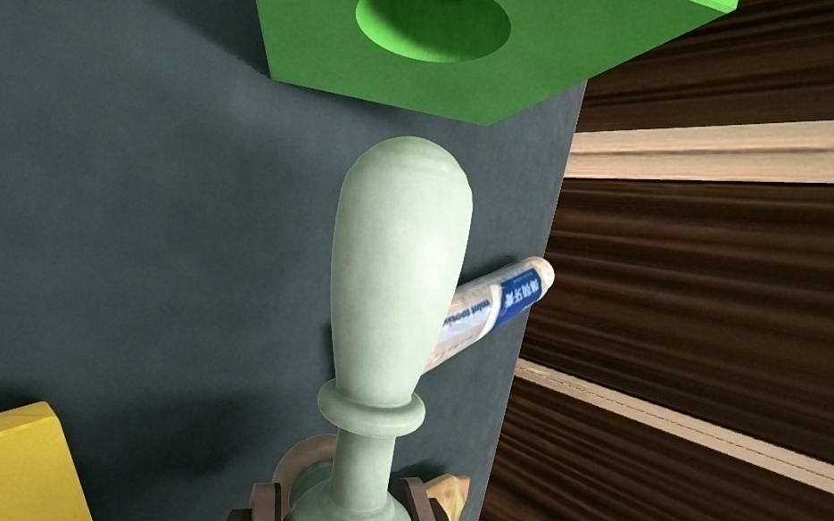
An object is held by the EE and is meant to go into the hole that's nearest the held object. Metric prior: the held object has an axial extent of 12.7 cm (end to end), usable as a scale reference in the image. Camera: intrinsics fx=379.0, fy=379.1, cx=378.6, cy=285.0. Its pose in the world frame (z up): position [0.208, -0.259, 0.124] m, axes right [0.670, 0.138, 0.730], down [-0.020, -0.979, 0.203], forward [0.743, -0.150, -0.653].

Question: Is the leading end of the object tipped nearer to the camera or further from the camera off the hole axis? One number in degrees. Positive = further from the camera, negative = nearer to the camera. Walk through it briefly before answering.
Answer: If it were straight, the object would be seen about 77° from end-on
It's seen about 74° from end-on
Its rear end leans 77 - 74 = 3° nearer to the camera, so its leading end points further from the camera
Answer: +3

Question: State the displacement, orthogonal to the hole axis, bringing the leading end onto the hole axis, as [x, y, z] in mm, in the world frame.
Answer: [-3.9, 0.0, 2.8]

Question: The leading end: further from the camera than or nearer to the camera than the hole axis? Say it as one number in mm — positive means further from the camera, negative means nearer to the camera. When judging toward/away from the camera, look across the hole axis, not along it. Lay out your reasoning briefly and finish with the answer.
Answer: Leading end at x=417, y=139, hole at x=432, y=28
Gap along the axis ≈ 21.8 mm
Pushed straight in, it lands at x=431, y=39
Its miss has a component of 11.3 px further from the camera
Scale that way ≈ 2.34 px/mm
Offset = 11.3 / 2.34 = 4.8 mm
Answer: +4.8

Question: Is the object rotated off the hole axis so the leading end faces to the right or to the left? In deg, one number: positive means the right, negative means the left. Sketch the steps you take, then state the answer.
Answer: Leading end at x=417, y=139
50 mm back along its center line: x=381, y=343
If it were straight, that would be at x=387, y=341
The difference has a component of 5.2 px to the left
At about 3.96 px/mm, that's 5.2 / 3.96 = 1.3 mm
Its rear end leans asin(1.3 / 50) = 1° that way, so its leading end points to the right
Answer: +1

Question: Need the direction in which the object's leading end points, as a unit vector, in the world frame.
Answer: [0.05, 1.00, -0.01]

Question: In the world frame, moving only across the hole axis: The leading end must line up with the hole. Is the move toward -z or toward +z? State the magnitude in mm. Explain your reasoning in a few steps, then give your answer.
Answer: Move to the right ≈ -0.3 mm, along [0.63, 0.00, 0.78]
Move further from the camera ≈ -4.8 mm, along [0.78, 0.00, -0.63]
z: -0.3 × 0.78 + -4.8 × -0.63 = 2.8 mm
Answer: +z, 2.8 mm

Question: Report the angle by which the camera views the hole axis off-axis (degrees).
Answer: 64°

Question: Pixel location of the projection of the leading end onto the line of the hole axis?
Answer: x=416, y=133
